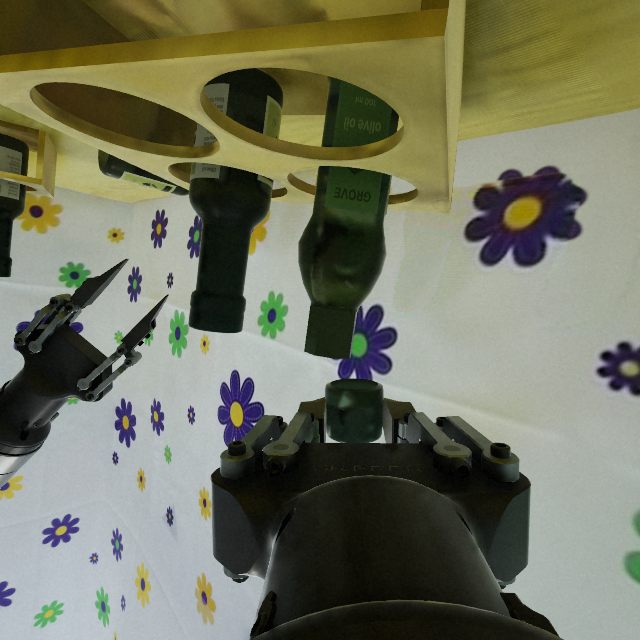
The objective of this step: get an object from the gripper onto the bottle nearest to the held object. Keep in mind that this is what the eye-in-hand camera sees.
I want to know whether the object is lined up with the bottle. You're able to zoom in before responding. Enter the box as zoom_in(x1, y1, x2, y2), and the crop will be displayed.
zoom_in(270, 310, 460, 500)
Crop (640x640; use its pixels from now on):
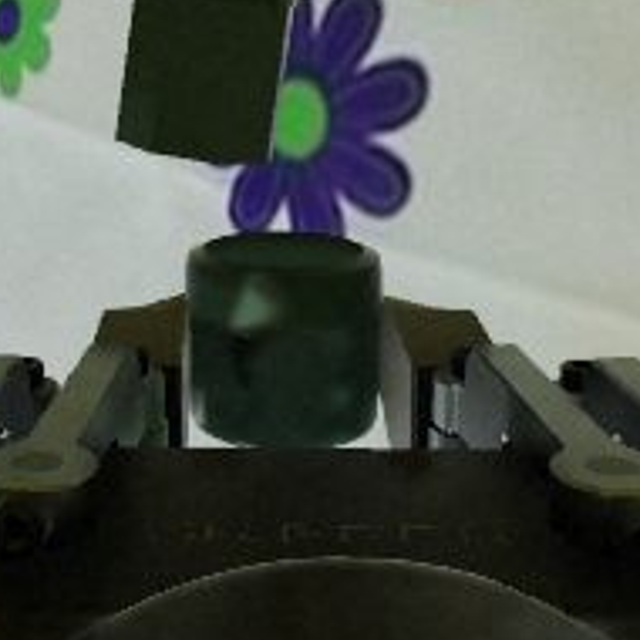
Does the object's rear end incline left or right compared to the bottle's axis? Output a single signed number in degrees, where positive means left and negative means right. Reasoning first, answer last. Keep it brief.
Leading end at [283, 247]
20 mm back along its center line: [283, 368]
If it were straight, that would be at [266, 367]
The difference has a component of 17.5 px right
At about 6.17 px/mm, that's 17.5 / 6.17 = 2.8 mm
Its rear end leans asin(2.8 / 20) = 8° that way, so its leading end points left
=> -8
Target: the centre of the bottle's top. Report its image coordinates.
[195, 147]
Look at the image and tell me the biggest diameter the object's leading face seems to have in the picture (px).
193
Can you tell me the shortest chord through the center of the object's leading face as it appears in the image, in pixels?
43
